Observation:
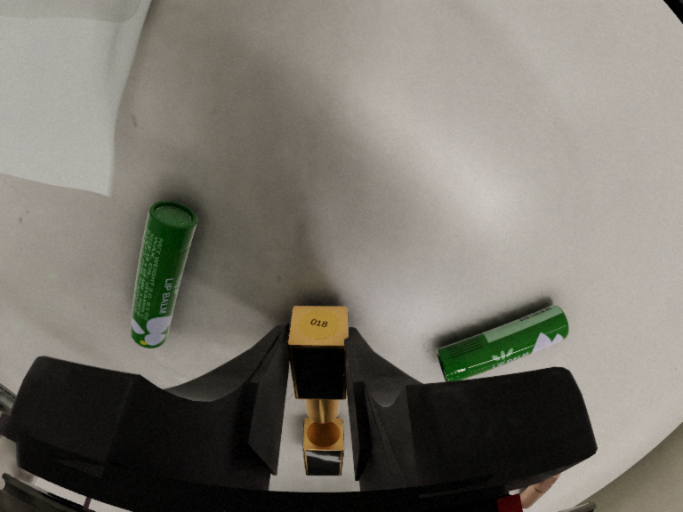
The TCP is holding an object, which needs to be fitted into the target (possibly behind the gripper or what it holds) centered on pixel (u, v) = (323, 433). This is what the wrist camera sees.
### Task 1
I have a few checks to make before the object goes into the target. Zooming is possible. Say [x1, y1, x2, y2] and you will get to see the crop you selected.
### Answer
[240, 280, 430, 470]
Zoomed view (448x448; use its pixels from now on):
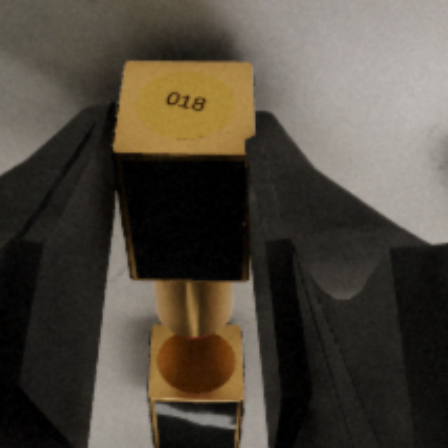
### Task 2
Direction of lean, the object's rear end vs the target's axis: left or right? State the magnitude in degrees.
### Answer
Left, 1 degree
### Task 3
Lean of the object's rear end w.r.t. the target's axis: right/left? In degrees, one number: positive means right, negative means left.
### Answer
-1
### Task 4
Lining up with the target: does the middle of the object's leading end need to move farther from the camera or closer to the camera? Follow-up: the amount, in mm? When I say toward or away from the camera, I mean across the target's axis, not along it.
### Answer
Farther, 0.7 mm
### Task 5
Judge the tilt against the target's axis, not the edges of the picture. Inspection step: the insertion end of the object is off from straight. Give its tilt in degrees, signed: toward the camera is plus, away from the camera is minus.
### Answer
-4°
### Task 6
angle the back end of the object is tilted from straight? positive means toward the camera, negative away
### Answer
+4°
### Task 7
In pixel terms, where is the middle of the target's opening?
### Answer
(196, 360)
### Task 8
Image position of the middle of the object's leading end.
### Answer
(194, 316)
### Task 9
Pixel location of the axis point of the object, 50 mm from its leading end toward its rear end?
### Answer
(188, 175)
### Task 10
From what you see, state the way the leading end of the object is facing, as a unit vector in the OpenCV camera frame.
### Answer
[-0.02, 0.85, 0.53]
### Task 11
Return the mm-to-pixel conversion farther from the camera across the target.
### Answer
3.3
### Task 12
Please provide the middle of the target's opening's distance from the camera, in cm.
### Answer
20.5 cm
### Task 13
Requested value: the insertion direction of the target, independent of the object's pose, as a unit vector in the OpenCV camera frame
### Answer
[-0.04, 0.88, 0.47]
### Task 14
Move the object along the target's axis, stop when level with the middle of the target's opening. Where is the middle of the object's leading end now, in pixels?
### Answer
(195, 362)
